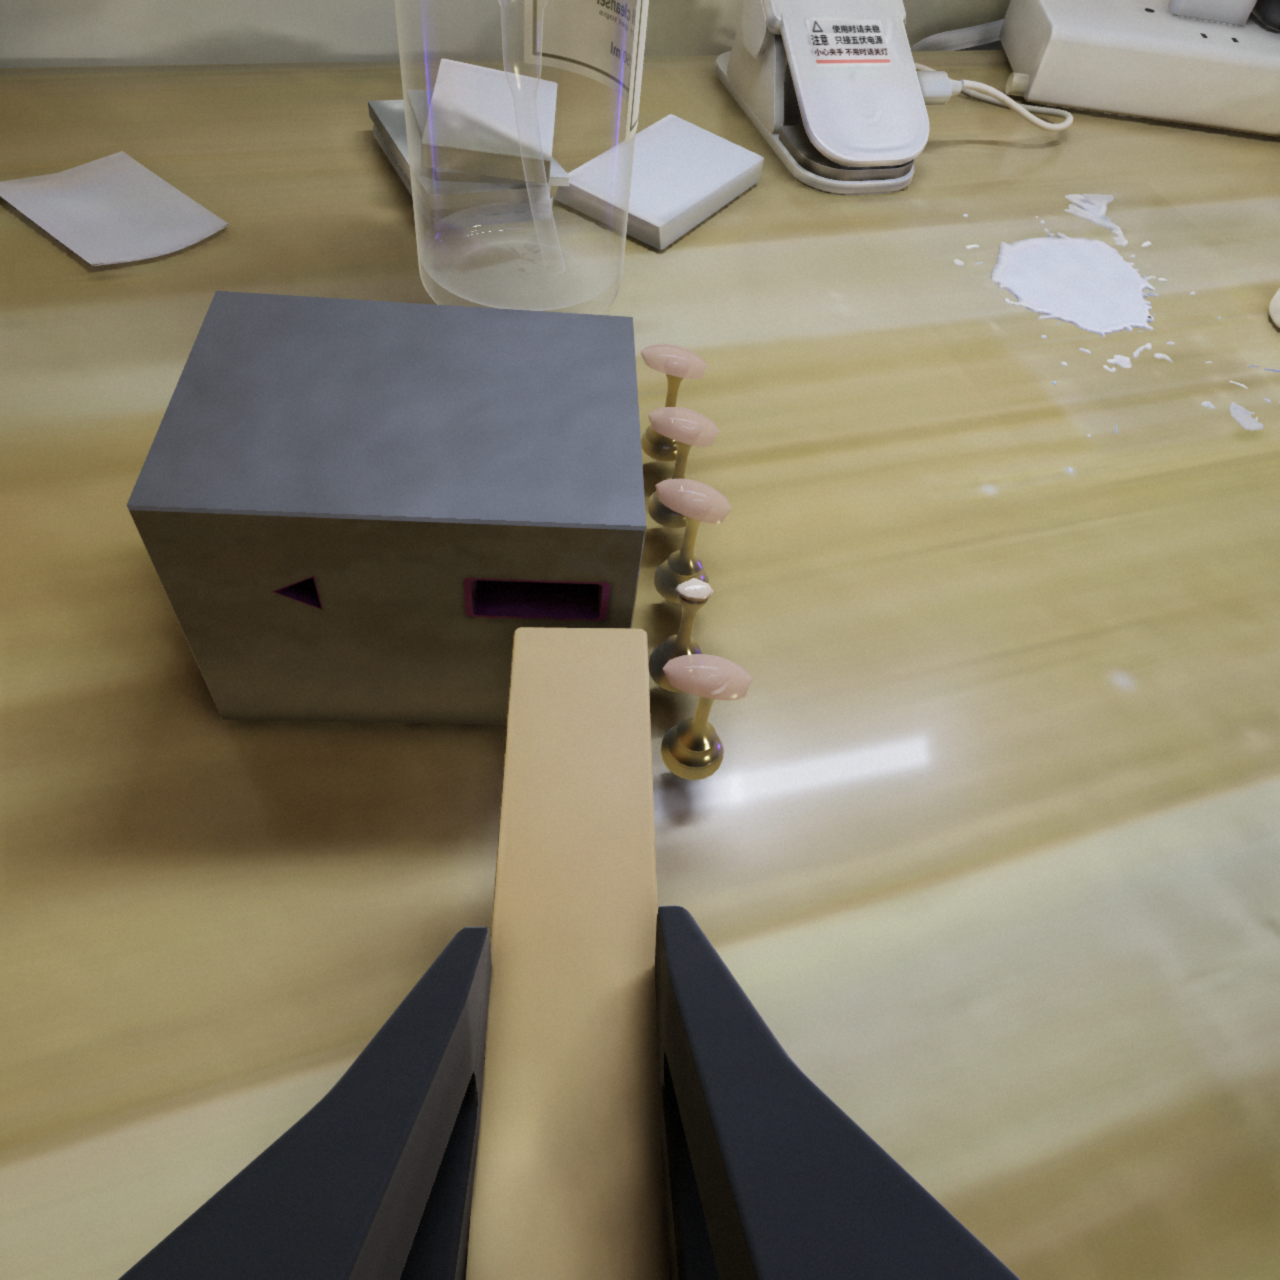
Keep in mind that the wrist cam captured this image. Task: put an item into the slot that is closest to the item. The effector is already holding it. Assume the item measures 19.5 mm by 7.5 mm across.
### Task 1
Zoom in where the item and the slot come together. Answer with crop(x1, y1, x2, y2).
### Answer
crop(130, 480, 880, 1230)
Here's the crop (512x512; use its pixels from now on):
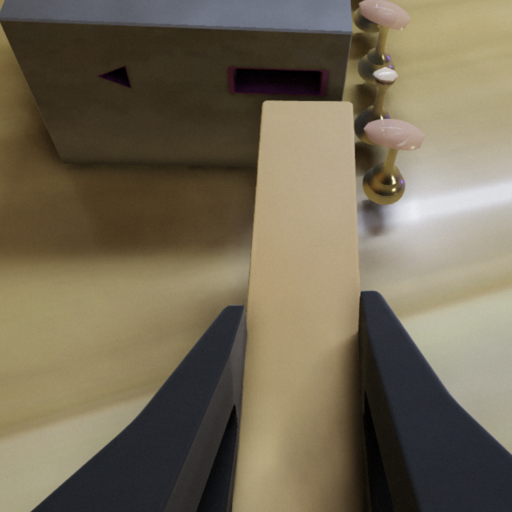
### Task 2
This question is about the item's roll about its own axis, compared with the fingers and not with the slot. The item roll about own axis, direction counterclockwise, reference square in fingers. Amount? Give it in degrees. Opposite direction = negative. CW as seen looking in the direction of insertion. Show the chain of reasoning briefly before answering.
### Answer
Across its leading end, its midline runs from [263, 110] to [352, 111]
Square in the fingers, that would run from [263, 110] to [352, 110]
So it's rolled about 1° clockwise
So: -1
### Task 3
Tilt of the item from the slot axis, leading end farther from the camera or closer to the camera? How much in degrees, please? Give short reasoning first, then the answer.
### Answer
If it were straight, the item would be seen about 52° from end-on
It's seen about 51° from end-on
Its rear end leans 52 - 51 = 1° closer to the camera, so its leading end points farther from the camera
So: farther, 1 degree
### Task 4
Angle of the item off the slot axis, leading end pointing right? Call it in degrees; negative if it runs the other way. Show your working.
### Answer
Leading end at [307, 110]
50 mm back along its center line: [303, 339]
If it were straight, that would be at [308, 340]
The difference has a component of 5.6 px left
At about 5.85 px/mm, that's 5.6 / 5.85 = 1.0 mm
Its rear end leans asin(1.0 / 50) = 1° that way, so its leading end points right
So: 1
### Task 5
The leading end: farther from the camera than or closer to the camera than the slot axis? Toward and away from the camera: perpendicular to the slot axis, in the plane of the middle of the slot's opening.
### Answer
closer
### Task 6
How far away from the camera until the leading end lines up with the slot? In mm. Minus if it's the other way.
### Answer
4.3
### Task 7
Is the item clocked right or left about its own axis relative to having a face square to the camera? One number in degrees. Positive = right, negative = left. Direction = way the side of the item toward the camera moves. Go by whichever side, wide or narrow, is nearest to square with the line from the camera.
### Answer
-1
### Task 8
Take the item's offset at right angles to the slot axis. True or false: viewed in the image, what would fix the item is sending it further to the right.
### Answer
False
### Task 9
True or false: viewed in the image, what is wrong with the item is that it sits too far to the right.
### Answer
True
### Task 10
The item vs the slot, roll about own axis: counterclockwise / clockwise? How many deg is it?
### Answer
counterclockwise, 3 degrees
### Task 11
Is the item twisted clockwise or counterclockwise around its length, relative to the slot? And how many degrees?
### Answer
counterclockwise, 3 degrees
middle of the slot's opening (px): [277, 81]
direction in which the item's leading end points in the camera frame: [-0.02, -0.78, 0.63]
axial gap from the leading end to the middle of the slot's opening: 11.8 mm
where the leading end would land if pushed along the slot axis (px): [307, 70]
